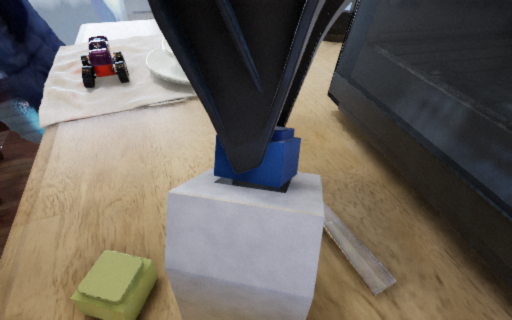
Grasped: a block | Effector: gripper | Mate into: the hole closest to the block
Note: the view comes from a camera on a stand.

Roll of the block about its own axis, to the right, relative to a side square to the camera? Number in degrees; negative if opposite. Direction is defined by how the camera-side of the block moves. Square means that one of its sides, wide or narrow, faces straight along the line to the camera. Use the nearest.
-20
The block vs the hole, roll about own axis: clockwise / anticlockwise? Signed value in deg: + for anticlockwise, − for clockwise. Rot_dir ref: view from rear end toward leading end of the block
-10
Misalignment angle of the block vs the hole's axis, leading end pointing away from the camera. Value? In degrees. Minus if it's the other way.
0
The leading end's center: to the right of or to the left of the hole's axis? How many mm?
1 mm right
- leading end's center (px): [257, 175]
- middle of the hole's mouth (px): [256, 179]
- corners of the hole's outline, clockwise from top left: [213, 182], [233, 168], [292, 176], [286, 193]
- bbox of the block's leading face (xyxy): [213, 165, 297, 188]
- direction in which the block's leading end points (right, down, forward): [-0.08, 0.98, 0.18]
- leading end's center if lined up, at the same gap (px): [256, 175]
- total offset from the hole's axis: 1 mm
